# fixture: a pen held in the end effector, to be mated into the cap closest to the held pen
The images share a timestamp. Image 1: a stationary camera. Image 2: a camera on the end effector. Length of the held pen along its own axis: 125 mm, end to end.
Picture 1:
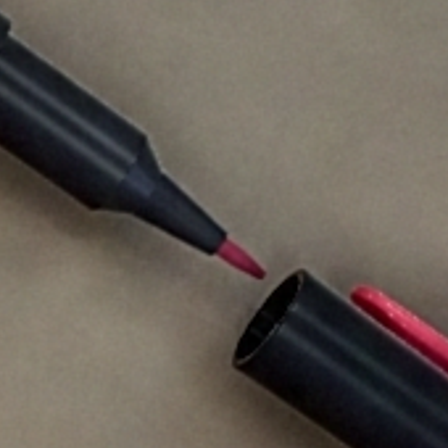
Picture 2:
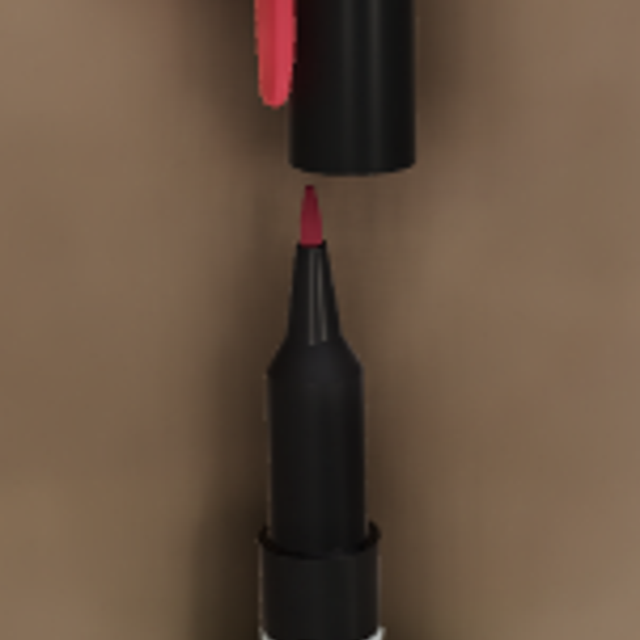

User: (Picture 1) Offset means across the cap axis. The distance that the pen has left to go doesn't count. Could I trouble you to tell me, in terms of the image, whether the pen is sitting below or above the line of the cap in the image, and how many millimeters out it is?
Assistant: Above, 2.7 mm
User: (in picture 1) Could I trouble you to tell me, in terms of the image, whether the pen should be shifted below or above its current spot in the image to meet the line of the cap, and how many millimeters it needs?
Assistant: Below, 2.7 mm
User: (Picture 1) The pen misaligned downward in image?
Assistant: No
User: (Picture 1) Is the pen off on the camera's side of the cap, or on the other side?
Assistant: the other side
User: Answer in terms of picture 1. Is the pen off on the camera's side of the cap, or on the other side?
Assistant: the other side
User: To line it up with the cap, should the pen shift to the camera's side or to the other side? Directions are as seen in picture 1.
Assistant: the camera's side
